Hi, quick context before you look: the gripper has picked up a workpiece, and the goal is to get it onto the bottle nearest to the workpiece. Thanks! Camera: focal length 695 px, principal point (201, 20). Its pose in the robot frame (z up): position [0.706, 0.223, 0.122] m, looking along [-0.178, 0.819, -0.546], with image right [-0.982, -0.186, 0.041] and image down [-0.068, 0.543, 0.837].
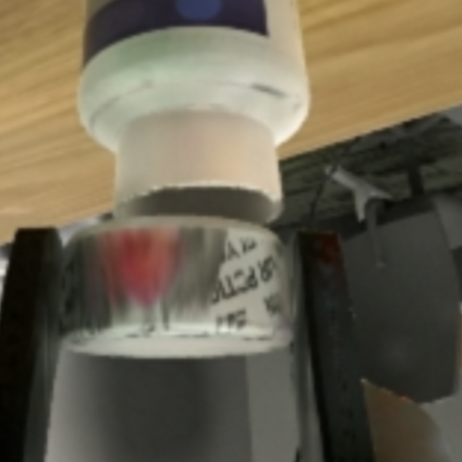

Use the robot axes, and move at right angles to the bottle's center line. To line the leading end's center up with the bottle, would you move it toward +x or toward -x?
-x

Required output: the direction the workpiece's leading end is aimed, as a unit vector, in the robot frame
[-0.01, -0.07, -1.00]

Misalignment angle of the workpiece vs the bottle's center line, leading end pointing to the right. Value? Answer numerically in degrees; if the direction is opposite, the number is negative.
1

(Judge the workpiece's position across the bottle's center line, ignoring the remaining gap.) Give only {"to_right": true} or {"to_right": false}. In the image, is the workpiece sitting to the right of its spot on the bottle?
{"to_right": false}

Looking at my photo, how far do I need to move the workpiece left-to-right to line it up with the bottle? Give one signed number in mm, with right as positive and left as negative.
+4.7 mm

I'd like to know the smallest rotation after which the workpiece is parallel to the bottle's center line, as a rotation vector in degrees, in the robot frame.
[4, 0, 0]

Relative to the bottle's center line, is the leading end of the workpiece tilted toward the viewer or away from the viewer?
Toward

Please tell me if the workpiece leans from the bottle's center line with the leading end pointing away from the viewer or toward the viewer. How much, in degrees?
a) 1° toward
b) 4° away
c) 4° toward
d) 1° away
c
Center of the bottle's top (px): (198, 213)
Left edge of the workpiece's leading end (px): (66, 241)
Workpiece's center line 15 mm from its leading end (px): (173, 330)
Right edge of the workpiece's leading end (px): (279, 237)
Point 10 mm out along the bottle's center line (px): (200, 270)
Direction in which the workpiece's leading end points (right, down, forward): [-0.02, -0.87, 0.49]
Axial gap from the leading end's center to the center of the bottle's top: 4.1 mm
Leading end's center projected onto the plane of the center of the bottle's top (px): (173, 216)
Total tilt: 4°
